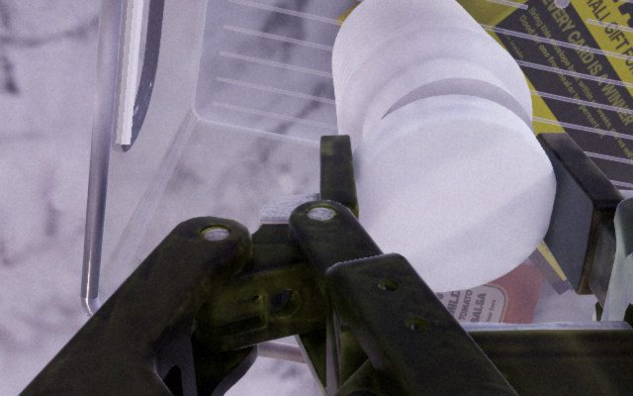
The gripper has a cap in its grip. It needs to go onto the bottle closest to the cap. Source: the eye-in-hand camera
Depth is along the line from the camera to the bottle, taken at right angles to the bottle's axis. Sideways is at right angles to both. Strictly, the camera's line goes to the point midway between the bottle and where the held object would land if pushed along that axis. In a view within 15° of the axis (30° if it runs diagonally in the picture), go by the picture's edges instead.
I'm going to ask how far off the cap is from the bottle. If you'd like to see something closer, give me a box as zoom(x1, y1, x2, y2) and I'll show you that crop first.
zoom(310, 0, 610, 300)
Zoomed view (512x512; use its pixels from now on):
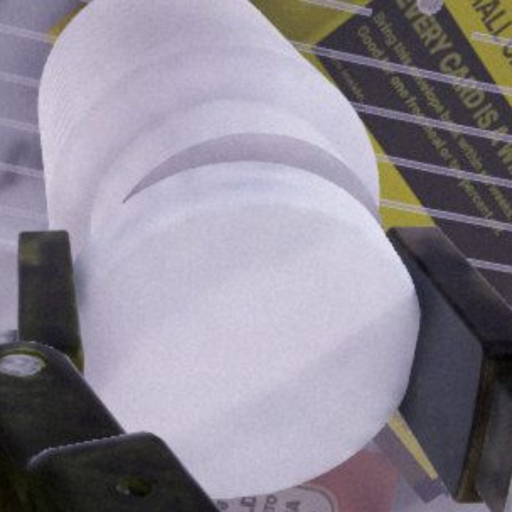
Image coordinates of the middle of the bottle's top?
x=242, y=272
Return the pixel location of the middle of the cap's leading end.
x=227, y=316
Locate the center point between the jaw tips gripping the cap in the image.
x=218, y=288
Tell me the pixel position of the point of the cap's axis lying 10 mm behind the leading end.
x=240, y=356
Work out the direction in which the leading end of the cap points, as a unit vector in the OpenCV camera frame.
[-0.01, -0.53, 0.85]
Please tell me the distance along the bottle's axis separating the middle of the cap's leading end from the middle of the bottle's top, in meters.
0.0064
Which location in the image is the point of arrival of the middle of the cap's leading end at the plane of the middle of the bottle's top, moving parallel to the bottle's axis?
x=220, y=297
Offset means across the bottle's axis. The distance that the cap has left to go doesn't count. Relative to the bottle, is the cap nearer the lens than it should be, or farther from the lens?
Farther
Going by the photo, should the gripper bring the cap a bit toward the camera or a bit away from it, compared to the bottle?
A bit toward the camera, 2.3 mm.
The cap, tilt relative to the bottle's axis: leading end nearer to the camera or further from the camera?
Nearer
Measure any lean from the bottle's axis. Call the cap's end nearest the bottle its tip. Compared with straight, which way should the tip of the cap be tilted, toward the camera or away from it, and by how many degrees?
Away from the camera, 5°
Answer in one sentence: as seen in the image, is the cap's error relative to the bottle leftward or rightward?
Its error is leftward.
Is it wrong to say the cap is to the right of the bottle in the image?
Yes
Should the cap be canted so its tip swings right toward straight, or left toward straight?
Left
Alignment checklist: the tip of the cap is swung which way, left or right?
right
